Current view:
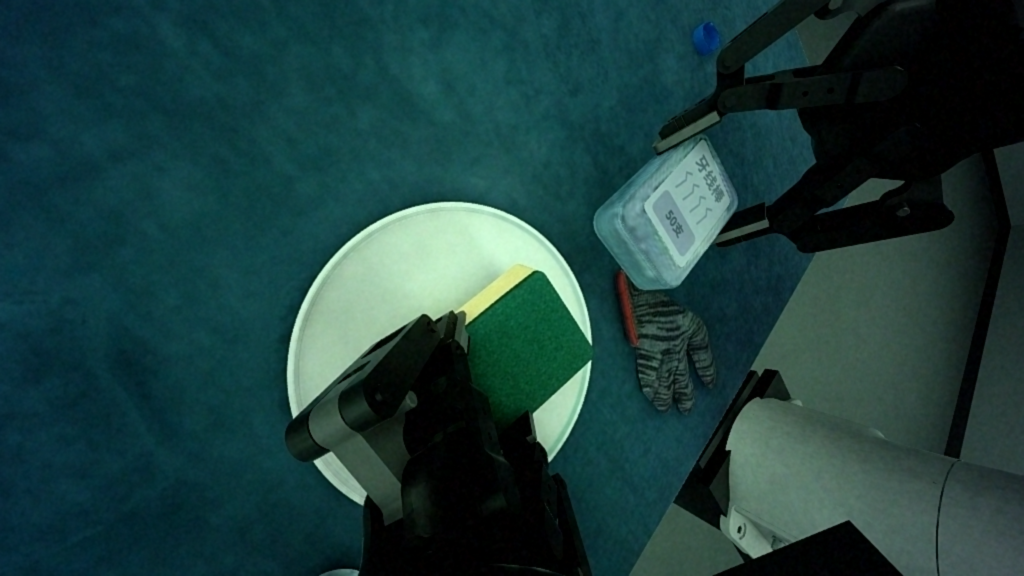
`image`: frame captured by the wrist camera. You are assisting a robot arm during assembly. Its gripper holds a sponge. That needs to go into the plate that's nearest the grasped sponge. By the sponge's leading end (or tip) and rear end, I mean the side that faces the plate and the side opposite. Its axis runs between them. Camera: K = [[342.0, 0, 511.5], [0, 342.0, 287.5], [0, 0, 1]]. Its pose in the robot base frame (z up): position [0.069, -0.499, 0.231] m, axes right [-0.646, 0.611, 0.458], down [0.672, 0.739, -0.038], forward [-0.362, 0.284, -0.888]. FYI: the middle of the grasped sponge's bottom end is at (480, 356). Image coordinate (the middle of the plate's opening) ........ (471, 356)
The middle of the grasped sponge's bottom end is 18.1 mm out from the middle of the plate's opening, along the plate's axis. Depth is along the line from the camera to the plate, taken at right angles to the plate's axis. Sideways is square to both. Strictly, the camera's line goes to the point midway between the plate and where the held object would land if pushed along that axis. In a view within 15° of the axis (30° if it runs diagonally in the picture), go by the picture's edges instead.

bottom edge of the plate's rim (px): (408, 515)
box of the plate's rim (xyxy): [295, 206, 588, 514]
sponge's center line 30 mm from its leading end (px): (497, 376)
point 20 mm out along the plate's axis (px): (483, 360)
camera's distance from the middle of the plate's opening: 22.8 cm
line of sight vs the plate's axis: 22°
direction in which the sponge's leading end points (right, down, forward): [-0.38, -0.17, 0.91]
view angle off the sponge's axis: 27°
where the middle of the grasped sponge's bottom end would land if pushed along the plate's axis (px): (470, 352)
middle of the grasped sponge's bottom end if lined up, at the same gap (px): (481, 360)
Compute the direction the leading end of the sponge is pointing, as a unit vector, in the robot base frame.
[-0.19, -0.10, -0.98]
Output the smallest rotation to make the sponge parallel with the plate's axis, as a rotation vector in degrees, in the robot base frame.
[6, -11, 0]
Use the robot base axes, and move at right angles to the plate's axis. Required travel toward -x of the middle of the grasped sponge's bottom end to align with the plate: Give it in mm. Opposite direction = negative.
-1
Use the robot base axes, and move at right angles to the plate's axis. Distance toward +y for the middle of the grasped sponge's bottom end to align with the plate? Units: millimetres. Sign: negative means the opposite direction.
+2
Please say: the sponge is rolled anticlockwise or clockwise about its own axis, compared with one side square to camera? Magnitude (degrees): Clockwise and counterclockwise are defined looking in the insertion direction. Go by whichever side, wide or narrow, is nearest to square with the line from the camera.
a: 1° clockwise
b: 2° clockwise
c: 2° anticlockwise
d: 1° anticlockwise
b
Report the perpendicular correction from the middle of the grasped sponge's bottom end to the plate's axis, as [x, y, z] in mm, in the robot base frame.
[1.1, 2.3, 0.0]
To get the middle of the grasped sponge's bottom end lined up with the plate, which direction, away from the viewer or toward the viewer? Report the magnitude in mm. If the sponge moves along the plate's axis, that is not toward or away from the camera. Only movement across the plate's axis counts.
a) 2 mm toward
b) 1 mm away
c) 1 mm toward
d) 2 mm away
d
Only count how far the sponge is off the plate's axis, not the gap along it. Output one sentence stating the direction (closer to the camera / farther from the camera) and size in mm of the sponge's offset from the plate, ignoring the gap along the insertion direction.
The sponge is 2 mm closer to the camera.
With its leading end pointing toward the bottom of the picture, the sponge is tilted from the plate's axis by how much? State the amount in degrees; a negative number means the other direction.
-12
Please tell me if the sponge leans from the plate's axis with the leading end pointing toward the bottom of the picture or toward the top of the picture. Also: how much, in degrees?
up, 12°
